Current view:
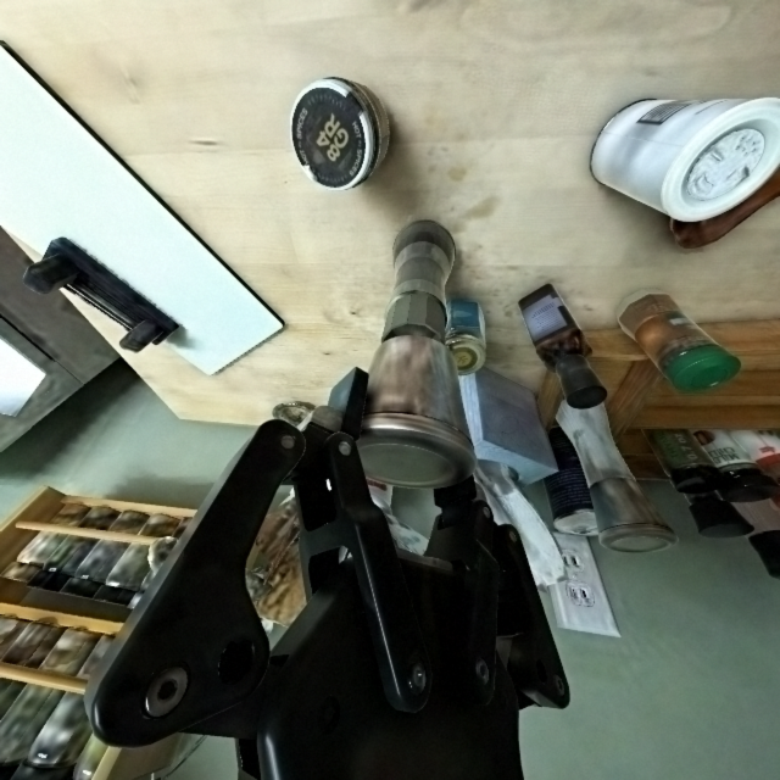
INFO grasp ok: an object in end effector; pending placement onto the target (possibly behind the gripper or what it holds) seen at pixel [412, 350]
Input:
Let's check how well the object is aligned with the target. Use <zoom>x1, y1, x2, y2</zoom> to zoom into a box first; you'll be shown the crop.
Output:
<zoom>240, 190, 550, 500</zoom>
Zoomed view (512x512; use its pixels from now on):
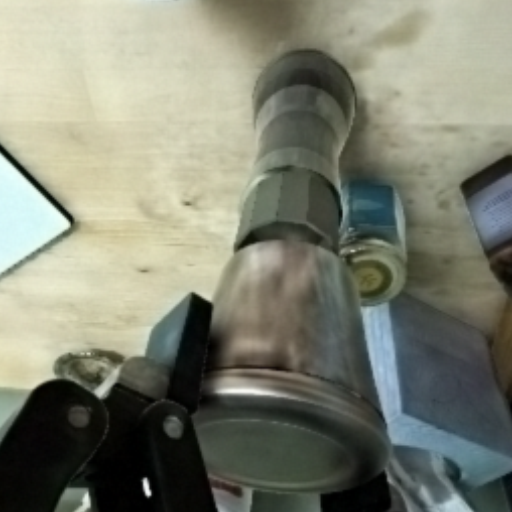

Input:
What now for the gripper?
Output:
Swing the object's back end 7° nearer to the camera, pivoting on its leading end. Move the object 2.2 mm to the left and 7.3 mm further from the camera. Then slide it straight on.
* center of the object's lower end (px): (288, 290)
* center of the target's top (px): (284, 264)
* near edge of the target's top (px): (289, 217)
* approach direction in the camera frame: [0.12, -0.71, 0.69]
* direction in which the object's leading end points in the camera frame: [0.14, -0.79, 0.59]
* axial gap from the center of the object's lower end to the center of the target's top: 24.3 mm
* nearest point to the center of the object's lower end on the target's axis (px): (280, 305)
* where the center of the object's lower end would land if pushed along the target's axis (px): (292, 249)
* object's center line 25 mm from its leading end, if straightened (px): (282, 343)
